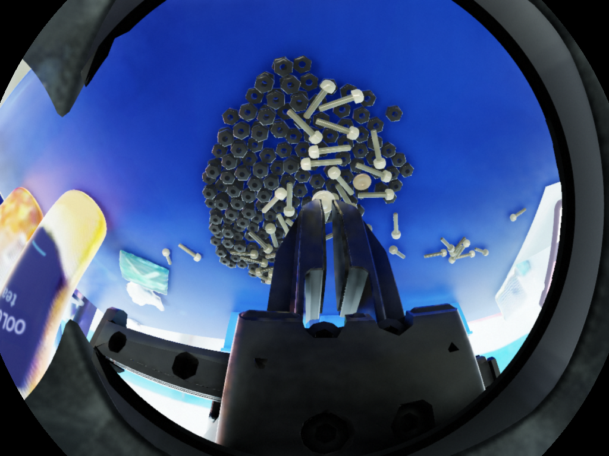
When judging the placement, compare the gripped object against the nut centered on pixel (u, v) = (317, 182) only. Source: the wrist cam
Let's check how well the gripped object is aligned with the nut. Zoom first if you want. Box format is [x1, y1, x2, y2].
[270, 140, 370, 240]
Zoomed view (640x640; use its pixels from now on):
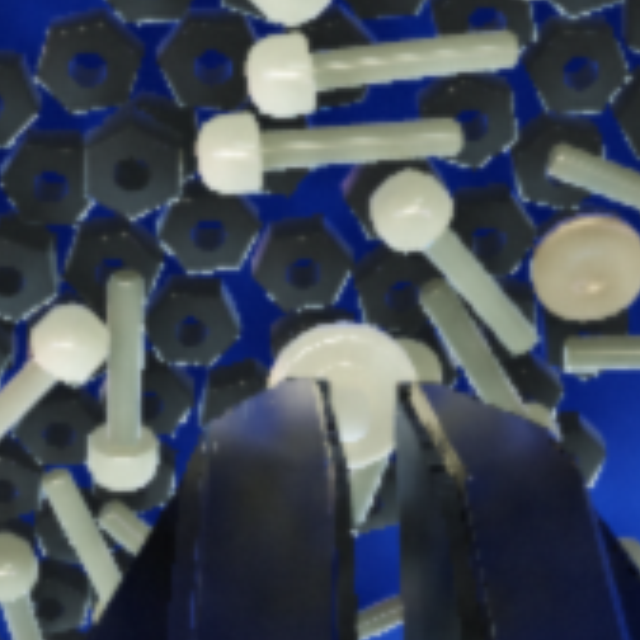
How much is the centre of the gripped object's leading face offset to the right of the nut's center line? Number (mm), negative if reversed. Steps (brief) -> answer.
Leading end at (342, 392), nut at (304, 274)
Gap along the axis ≈ 12.7 mm
Pushed straight on, it lands at (330, 304)
Its miss has a component of 22.9 px to the right
Scale that way ≈ 12.0 px/mm
Offset = 22.9 / 12.0 = 1.9 mm
Final answer: 1.9
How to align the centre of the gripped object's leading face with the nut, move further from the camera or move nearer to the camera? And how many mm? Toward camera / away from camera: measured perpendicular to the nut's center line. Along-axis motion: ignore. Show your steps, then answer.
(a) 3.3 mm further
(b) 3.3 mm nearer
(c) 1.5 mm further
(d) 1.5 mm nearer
Leading end at (342, 392), nut at (304, 274)
Gap along the axis ≈ 12.7 mm
Pushed straight on, it lands at (330, 304)
Its miss has a component of 33.1 px further from the camera
Scale that way ≈ 10.13 px/mm
Offset = 33.1 / 10.13 = 3.3 mm
Final answer: b
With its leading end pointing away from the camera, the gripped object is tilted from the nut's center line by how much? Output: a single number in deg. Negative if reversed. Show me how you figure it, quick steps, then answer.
If it were straight, the gripped object would be seen about 36° from end-on
It's seen about 23° from end-on
Its tail end leans 36 - 23 = 13° nearer to the camera, so its leading end points further from the camera
Final answer: 13
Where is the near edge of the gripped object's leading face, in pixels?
(334, 322)
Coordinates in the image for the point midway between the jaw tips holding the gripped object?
(345, 422)
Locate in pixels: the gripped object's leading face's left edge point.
(267, 401)
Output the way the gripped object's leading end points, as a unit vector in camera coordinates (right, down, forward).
[0.01, -0.50, 0.87]
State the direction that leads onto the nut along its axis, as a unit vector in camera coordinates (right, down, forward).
[-0.01, -0.68, 0.74]
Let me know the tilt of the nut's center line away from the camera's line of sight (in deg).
31 degrees
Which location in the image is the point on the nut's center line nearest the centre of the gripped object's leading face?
(313, 360)
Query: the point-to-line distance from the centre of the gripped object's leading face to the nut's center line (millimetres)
3.8 mm
